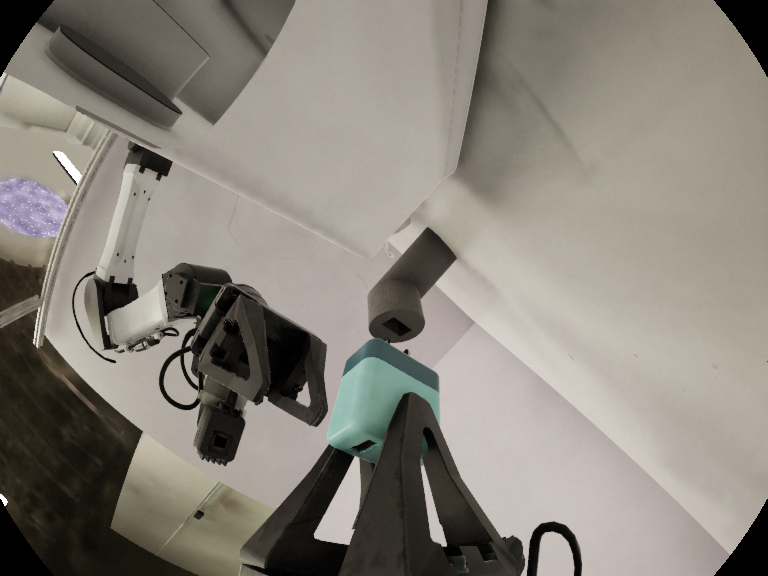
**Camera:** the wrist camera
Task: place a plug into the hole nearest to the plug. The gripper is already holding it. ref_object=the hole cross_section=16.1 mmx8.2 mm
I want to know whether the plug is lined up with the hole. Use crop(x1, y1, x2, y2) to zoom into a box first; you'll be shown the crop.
crop(300, 290, 460, 450)
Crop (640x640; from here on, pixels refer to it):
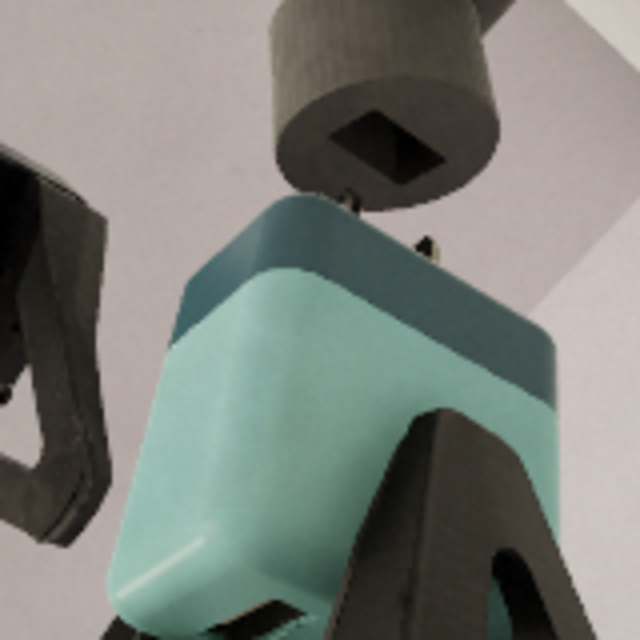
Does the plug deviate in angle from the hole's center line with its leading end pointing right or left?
Right
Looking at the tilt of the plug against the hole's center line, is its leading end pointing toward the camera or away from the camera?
Away
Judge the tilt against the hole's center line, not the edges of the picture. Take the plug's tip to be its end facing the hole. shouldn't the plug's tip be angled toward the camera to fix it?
yes
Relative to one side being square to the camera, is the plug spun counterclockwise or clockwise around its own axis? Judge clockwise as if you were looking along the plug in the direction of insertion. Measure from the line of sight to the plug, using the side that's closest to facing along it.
Clockwise
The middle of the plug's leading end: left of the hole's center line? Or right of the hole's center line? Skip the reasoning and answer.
Left
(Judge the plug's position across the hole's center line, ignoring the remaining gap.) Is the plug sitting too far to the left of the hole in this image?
Yes
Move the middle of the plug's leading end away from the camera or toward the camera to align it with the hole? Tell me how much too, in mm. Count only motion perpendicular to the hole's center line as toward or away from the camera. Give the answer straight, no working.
Toward, 2.2 mm
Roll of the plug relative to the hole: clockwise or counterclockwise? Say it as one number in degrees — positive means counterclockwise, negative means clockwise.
+14
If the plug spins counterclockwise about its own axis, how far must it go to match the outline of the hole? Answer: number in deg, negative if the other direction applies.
-14
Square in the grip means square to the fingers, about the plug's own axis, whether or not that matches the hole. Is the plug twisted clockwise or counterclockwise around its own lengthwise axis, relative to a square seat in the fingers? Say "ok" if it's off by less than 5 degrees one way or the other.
Counterclockwise
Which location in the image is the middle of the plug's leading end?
(384,220)
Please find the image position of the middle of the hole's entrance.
(388,149)
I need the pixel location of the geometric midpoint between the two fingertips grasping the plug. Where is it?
(364,482)
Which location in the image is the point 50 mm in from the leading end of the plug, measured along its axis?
(344,561)
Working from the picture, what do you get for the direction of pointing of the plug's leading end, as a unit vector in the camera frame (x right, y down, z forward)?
[0.11, -0.55, 0.83]
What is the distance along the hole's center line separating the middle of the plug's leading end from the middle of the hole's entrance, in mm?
9.7 mm
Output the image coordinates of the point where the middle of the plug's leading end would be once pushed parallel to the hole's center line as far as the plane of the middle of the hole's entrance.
(376,160)
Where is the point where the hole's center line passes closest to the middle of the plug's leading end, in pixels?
(396,209)
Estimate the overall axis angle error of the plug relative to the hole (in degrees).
16 degrees
